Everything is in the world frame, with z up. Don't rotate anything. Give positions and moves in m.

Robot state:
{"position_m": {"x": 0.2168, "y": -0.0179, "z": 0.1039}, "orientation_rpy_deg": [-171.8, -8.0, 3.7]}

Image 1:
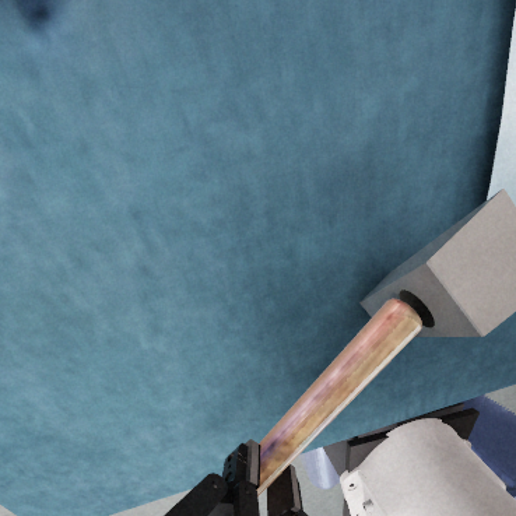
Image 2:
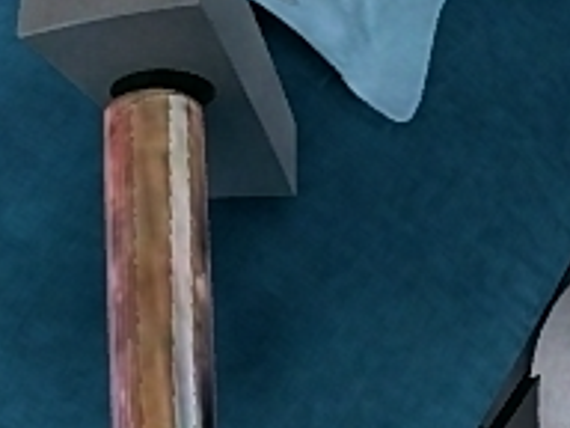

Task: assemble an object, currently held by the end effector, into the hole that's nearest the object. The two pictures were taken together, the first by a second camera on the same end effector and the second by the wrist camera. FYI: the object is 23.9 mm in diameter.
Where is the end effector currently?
{"x": 0.2168, "y": -0.0179, "z": 0.1039}

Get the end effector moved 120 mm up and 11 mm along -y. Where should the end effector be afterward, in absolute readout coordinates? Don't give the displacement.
{"x": 0.2168, "y": -0.0289, "z": 0.2239}
